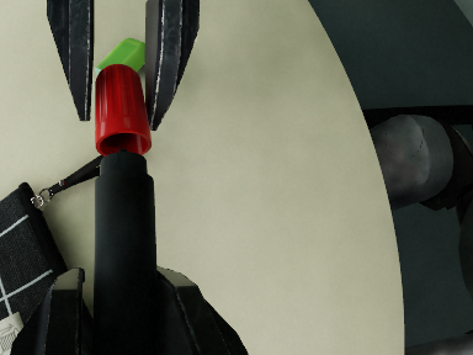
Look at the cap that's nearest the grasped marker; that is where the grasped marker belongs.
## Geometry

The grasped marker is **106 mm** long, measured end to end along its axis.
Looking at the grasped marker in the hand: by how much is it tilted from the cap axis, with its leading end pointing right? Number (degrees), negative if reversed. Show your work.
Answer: Leading end at (123, 149)
50 mm back along its center line: (125, 303)
If it were straight, that would be at (130, 303)
The difference has a component of 5.3 px left
At about 3.46 px/mm, that's 5.3 / 3.46 = 1.5 mm
Its back end leans asin(1.5 / 50) = 2° that way, so its leading end points right
Answer: 2

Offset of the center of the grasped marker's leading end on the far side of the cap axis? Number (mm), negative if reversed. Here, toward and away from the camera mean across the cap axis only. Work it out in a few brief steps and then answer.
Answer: Leading end at (123, 149), cap at (123, 146)
Gap along the axis ≈ 2.4 mm
Pushed straight in, it lands at (122, 143)
Its miss has a component of 2.5 px toward the camera
Scale that way ≈ 1.51 px/mm
Offset = 2.5 / 1.51 = 1.7 mm
Answer: -1.7

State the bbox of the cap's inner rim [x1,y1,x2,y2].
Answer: [99, 132, 147, 157]

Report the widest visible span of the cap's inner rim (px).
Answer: 48 px

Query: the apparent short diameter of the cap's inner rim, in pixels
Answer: 25 px

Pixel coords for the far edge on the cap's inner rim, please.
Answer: (124, 157)
